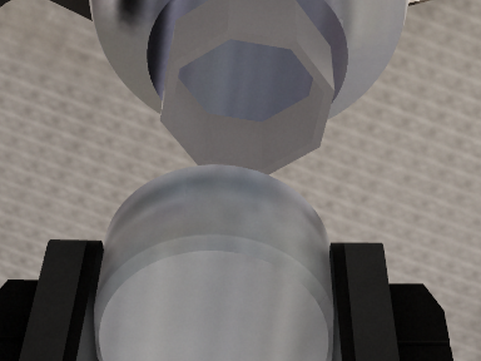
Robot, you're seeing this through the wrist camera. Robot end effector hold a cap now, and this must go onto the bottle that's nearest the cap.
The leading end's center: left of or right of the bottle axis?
left
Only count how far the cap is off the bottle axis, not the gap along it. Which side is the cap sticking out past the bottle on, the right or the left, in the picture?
left
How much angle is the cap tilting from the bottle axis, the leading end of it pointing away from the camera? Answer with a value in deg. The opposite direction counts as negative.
+1
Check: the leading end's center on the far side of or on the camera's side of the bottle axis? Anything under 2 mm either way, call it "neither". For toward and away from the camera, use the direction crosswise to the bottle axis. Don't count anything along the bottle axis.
far side
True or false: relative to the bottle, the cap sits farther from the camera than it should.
True
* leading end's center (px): (217, 259)
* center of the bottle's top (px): (246, 105)
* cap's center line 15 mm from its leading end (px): (214, 334)
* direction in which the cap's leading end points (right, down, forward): [0.03, -0.47, 0.88]
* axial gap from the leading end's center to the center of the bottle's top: 21 mm
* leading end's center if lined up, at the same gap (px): (243, 191)
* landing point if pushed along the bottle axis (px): (221, 170)
